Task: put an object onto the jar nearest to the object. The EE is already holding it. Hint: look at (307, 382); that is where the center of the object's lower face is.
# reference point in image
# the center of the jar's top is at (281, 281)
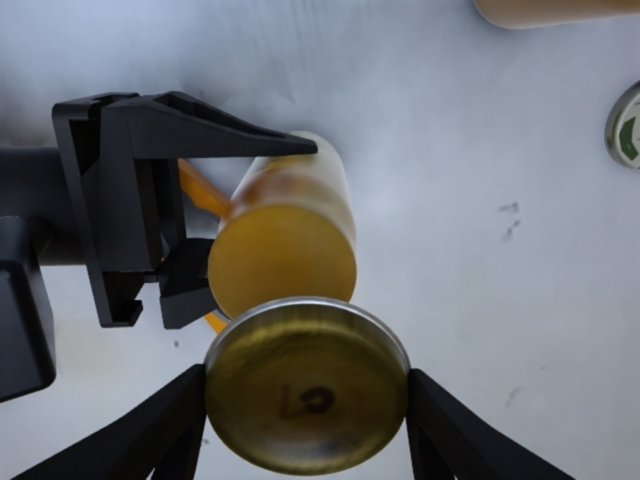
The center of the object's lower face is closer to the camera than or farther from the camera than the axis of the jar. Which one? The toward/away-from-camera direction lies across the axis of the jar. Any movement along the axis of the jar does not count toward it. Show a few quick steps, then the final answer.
Leading end at (307, 382), jar at (281, 281)
Gap along the axis ≈ 30.8 mm
Pushed straight on, it lands at (309, 318)
Its miss has a component of 34.3 px farther from the camera
Scale that way ≈ 2.45 px/mm
Offset = 34.3 / 2.45 = 14.0 mm
Answer: Farther
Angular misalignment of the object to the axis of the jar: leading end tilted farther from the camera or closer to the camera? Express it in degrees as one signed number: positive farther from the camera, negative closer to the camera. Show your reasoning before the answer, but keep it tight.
Leading end at (307, 382)
10 mm back along its center line: (306, 409)
If it were straight, that would be at (306, 409)
The difference has a component of 0.7 px closer to the camera
At about 2.81 px/mm, that's 0.7 / 2.81 = 0.2 mm
Its tail end leans asin(0.2 / 10) = 1° that way, so its leading end points farther from the camera
Answer: 1
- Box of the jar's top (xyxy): [209, 215, 352, 339]
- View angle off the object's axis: 42°
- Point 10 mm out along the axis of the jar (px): (278, 297)
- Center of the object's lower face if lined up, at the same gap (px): (271, 339)
